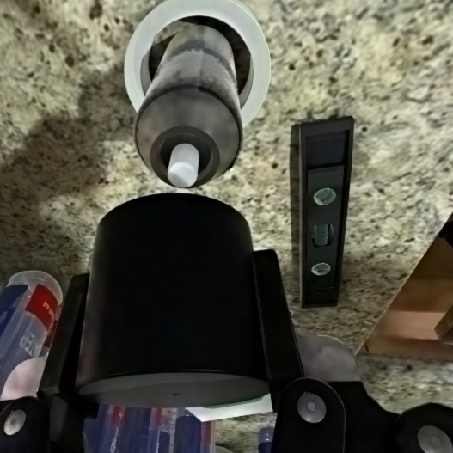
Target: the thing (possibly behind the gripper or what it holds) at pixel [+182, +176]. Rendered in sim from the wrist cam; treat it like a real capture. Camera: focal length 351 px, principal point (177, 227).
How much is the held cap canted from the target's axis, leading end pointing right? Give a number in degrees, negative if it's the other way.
-8
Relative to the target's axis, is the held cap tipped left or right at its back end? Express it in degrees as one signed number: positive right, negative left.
8
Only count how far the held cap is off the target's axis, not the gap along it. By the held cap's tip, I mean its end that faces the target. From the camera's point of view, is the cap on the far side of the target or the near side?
The far side
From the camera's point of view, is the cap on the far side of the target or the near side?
The far side
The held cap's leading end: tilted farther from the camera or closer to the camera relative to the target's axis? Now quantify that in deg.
15 degrees closer
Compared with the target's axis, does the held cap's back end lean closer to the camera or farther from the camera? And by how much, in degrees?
15 degrees farther
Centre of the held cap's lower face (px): (173, 241)
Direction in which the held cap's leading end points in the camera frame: [-0.02, -0.82, 0.57]
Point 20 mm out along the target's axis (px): (177, 206)
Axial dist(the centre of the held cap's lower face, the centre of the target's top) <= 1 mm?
No
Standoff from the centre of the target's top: 32.1 mm
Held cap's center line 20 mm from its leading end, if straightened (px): (166, 287)
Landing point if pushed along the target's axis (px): (181, 188)
